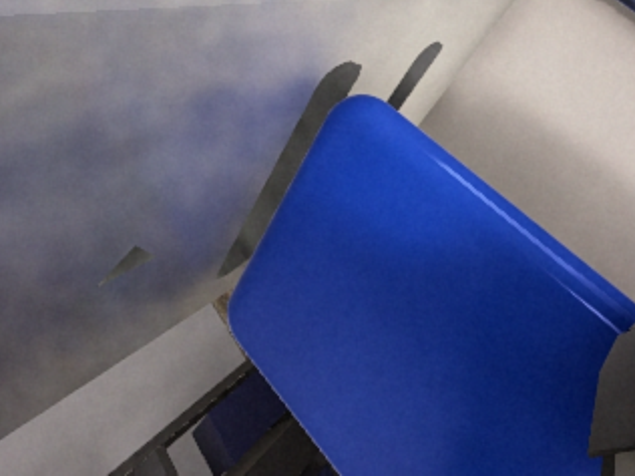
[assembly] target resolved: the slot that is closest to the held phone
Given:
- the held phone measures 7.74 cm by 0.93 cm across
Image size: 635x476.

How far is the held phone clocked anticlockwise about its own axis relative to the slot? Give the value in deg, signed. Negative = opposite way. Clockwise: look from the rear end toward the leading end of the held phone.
-7
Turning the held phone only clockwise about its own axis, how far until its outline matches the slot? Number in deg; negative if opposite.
-7
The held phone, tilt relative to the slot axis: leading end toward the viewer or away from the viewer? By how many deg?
away, 2°
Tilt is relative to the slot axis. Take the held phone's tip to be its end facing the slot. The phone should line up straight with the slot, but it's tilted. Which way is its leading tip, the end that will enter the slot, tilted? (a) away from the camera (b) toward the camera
a
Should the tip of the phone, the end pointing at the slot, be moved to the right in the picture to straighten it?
Yes
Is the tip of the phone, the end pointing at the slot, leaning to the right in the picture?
No
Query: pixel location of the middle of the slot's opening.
x=276, y=191
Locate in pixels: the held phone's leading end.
x=276, y=213
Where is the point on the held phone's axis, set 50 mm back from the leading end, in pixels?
x=456, y=404
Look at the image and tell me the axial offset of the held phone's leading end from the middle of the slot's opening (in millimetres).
4.1 mm
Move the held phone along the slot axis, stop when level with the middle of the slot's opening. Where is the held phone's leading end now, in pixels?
x=266, y=199
